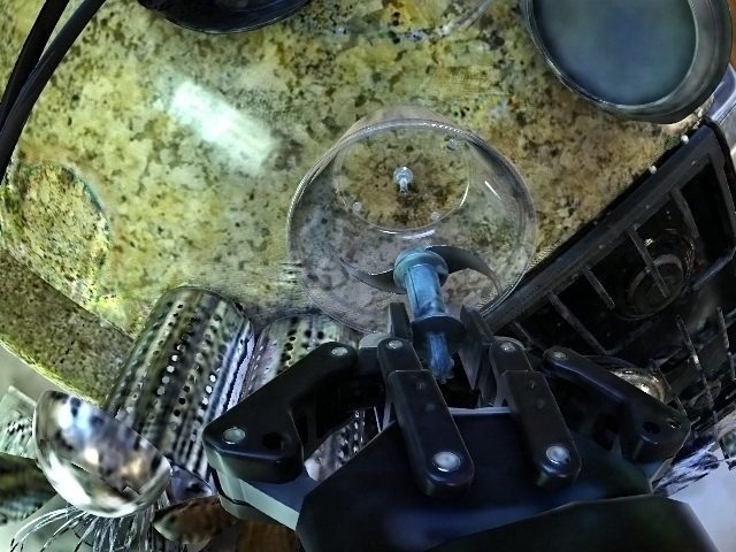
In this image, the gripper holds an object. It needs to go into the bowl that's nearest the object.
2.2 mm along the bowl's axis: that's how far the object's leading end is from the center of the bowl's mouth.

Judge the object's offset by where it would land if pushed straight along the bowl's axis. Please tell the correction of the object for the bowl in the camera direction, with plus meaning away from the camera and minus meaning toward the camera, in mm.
-9.4 mm

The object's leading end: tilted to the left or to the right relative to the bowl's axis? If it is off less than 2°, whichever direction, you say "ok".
ok

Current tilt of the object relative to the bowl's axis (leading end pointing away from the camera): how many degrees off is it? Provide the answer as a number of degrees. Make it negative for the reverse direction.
0

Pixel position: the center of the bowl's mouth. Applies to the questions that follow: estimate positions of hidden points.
(413, 248)

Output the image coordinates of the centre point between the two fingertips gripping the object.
(431, 323)

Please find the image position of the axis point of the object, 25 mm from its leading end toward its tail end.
(424, 294)

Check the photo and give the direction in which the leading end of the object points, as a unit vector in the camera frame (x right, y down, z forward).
[0.01, -0.60, 0.80]

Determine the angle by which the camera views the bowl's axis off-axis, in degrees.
34

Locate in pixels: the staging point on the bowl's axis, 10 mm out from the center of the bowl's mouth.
(414, 259)

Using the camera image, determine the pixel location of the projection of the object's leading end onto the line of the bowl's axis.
(413, 250)

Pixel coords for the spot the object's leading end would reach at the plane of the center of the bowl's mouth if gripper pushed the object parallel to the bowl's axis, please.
(418, 262)

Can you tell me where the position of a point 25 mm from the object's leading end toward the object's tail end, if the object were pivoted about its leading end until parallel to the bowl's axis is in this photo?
(423, 294)
